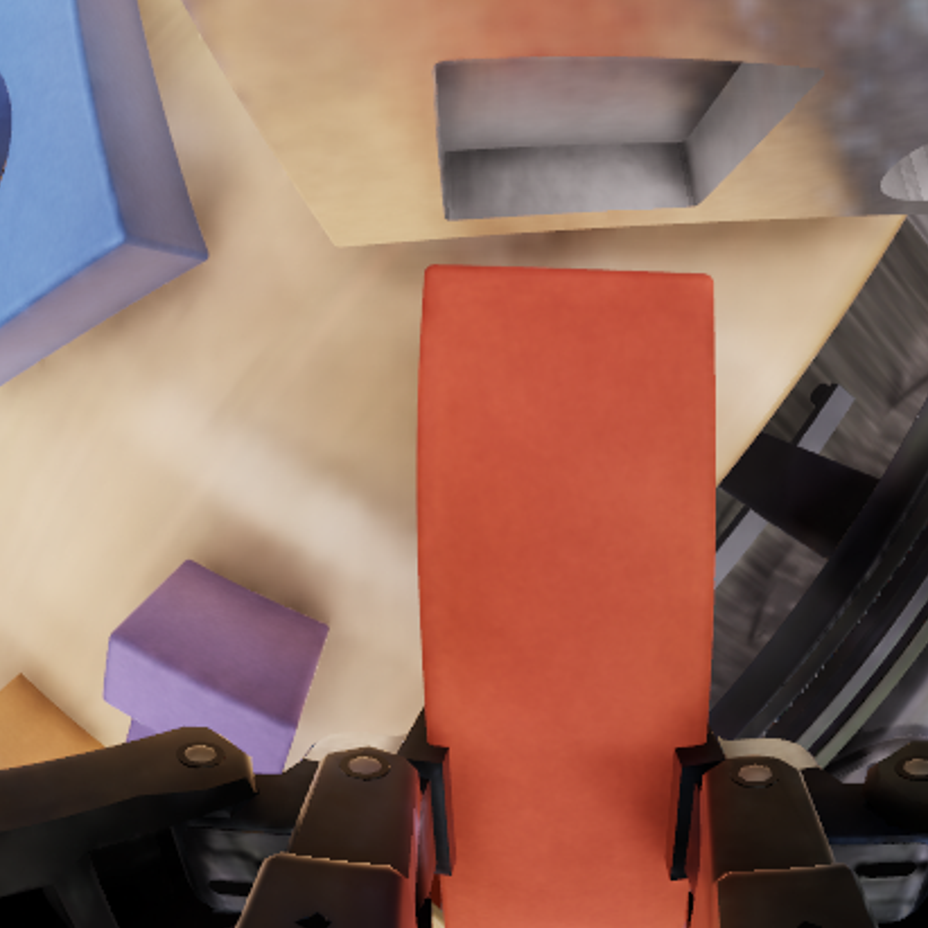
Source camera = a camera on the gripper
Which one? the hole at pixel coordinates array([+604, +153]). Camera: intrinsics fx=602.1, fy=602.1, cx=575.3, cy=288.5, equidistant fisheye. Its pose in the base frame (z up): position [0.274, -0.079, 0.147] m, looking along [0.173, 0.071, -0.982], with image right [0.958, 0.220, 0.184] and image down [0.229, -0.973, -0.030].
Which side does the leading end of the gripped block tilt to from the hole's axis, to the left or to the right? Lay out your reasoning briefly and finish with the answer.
Leading end at (567, 295)
50 mm back along its center line: (560, 617)
If it were straight, that would be at (607, 615)
The difference has a component of 46.6 px to the left
At about 6.57 px/mm, that's 46.6 / 6.57 = 7.1 mm
Its tail end leans asin(7.1 / 50) = 8° that way, so its leading end points to the right
Answer: Right

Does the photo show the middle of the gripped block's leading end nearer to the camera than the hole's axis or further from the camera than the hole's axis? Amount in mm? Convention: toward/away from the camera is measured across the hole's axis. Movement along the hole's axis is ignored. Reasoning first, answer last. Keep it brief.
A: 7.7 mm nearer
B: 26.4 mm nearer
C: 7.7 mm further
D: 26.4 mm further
Leading end at (567, 295), hole at (604, 153)
Gap along the axis ≈ 10.7 mm
Pushed straight in, it lands at (559, 230)
Its miss has a component of 68.5 px further from the camera
Scale that way ≈ 2.59 px/mm
Offset = 68.5 / 2.59 = 26.4 mm
Answer: D

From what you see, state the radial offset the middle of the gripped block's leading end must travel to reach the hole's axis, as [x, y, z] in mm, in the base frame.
[-0.2, 5.8, 26.8]

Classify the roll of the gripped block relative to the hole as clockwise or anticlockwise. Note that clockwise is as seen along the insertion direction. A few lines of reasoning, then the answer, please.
Across its leading end, its midline runs from (448, 292) to (685, 298)
Matched to the hole, that would run from (446, 288) to (681, 301)
So it's rolled about 8° anticlockwise
Answer: Anticlockwise

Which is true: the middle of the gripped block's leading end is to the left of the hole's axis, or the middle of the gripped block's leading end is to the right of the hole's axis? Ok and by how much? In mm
7.4 mm left

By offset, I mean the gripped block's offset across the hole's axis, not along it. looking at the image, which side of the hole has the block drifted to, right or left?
left

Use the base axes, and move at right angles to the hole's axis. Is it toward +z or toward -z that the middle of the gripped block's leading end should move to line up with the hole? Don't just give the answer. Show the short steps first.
Move to the right ≈ 7.4 mm, along [0.92, 0.34, 0.21]
Move further from the camera ≈ -26.4 mm, along [0.27, -0.12, -0.96]
z: 7.4 × 0.21 + -26.4 × -0.96 = 26.9 mm
Answer: +z

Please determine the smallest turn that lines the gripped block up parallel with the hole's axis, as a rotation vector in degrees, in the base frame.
[-2, 1, 8]

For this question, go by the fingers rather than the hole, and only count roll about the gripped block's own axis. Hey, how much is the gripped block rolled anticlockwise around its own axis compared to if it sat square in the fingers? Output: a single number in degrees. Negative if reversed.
-1

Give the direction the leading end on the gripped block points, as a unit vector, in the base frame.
[-0.17, 0.97, -0.17]

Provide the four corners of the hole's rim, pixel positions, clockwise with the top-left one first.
(429, 61), (831, 69), (697, 207), (444, 221)

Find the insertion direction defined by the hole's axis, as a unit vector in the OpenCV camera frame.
[-0.12, -0.97, 0.21]

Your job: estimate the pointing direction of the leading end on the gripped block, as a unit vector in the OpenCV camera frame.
[0.02, -0.98, 0.21]

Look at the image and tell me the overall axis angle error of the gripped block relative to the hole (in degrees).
8

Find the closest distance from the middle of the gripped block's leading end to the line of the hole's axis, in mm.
27.4
